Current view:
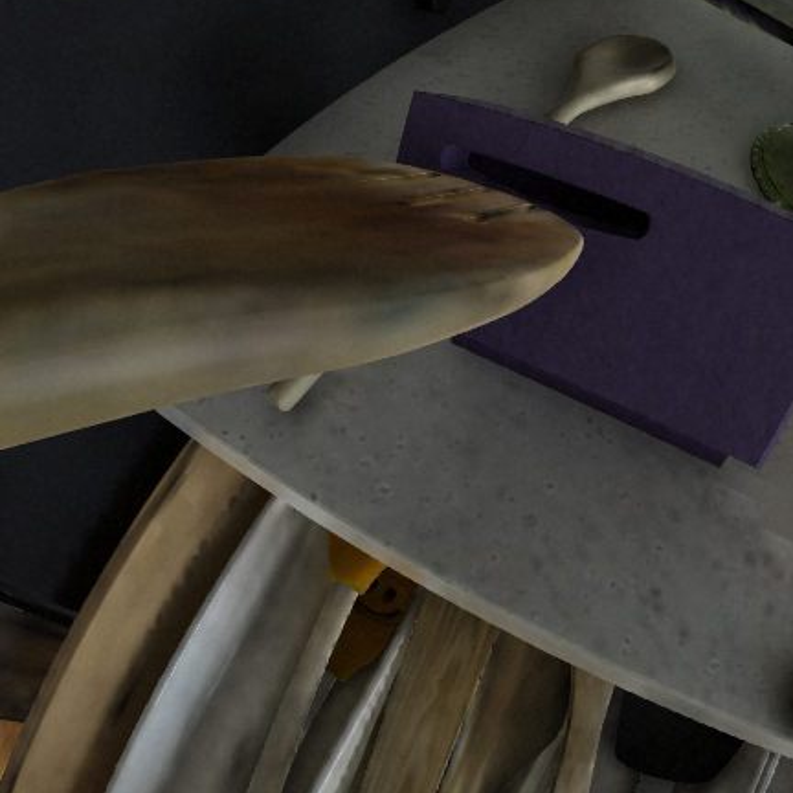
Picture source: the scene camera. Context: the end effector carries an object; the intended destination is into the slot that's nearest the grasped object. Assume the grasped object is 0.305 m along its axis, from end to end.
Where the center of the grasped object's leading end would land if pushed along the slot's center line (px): (507,193)
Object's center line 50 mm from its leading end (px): (313,226)
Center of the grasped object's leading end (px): (491,195)
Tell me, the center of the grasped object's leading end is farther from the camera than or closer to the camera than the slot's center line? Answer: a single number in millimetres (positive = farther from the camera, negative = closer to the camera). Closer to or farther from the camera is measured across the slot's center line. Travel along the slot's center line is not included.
6.4
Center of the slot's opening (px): (537,192)
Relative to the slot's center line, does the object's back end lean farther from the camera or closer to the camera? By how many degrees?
Closer, 1 degree
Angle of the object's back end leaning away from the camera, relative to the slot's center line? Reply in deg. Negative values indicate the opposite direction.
-1
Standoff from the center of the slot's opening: 7.6 mm
